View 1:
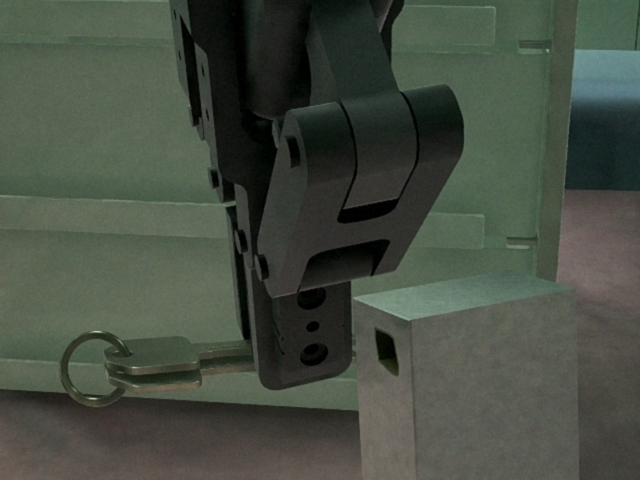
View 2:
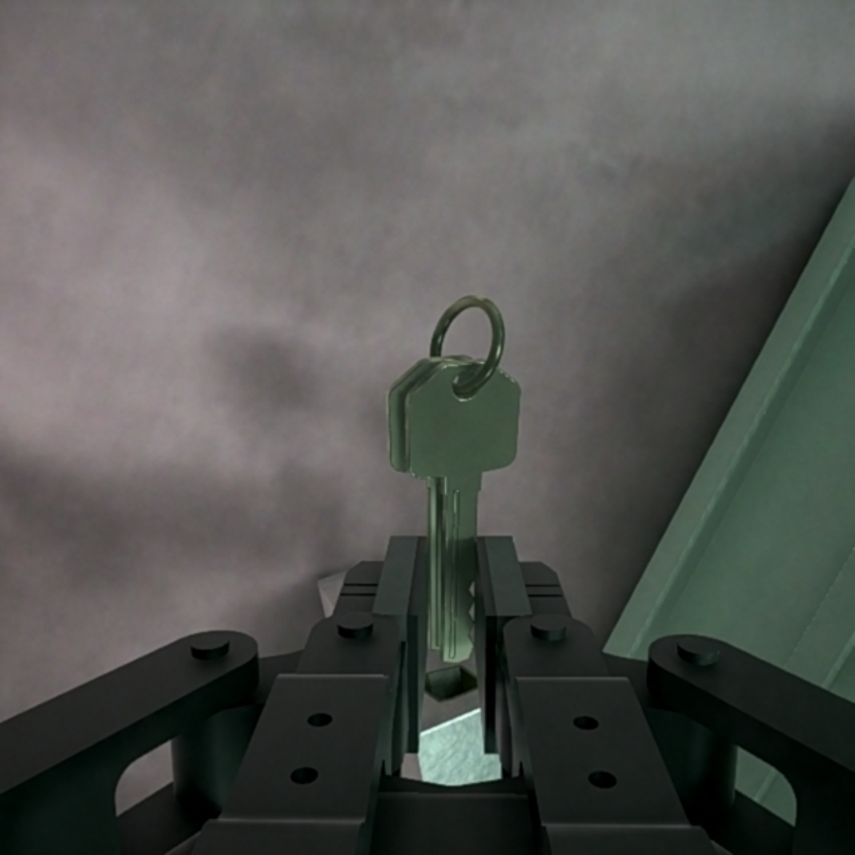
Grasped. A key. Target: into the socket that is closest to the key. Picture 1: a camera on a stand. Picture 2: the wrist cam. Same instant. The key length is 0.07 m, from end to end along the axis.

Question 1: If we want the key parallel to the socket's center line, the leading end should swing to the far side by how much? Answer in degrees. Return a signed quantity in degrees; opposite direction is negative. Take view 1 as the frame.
6
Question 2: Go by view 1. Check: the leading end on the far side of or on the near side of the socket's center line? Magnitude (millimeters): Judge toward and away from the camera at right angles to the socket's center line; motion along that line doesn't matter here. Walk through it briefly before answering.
View 1: leading end at [356, 347], socket at [386, 351]
View 2: leading end at [448, 655], socket at [448, 682]
Let g be the gap along the axis, d the offset away from view 1's camera, and s the offset downward in view 1
s ≈ -2.6 mm
In view 1 it looks 6.9 mm out along the axis: 0.89 g + 0.46 d = 6.9
In view 2 it looks 1.0 mm across the axis (right is positive): 0.8 d - 0.6 s = 1.0
Solving: g = 8.1 mm, d = -0.7 mm
So: near side, 0.7 mm
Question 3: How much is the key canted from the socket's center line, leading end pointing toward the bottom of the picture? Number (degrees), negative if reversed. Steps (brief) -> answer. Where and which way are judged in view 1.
Leading end at [356, 347]
50 mm back along its center line: [150, 363]
If it were straight, that would be at [158, 386]
The difference has a component of 24.2 px toward the top of the picture
At about 4.46 px/mm, that's 24.2 / 4.46 = 5.4 mm
Its tail end leans asin(5.4 / 50) = 6° that way, so its leading end points toward the bottom of the picture
So: 6
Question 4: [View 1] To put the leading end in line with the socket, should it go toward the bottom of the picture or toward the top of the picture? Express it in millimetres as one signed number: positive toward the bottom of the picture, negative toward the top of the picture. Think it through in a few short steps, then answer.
Leading end at [356, 347], socket at [386, 351]
Gap along the axis ≈ 8.2 mm
Pushed straight in, it lands at [385, 341]
Its miss has a component of 10.5 px toward the top of the picture
Scale that way ≈ 4.09 px/mm
Offset = 10.5 / 4.09 = 2.6 mm
So: 2.6
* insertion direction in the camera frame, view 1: [0.90, -0.13, 0.42]
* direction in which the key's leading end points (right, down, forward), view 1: [0.95, -0.04, 0.31]
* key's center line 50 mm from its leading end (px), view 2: [452, 415]
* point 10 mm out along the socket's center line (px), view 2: [441, 640]
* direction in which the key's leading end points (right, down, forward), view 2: [0.00, 0.92, 0.38]
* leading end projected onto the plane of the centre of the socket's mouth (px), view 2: [454, 689]
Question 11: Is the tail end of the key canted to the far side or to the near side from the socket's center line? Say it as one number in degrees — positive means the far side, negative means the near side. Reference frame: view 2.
-1
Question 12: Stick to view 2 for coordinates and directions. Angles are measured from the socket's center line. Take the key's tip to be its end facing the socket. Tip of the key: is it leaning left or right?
Left.
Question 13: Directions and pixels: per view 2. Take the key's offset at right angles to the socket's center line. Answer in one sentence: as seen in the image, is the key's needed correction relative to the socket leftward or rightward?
Its needed correction is leftward.
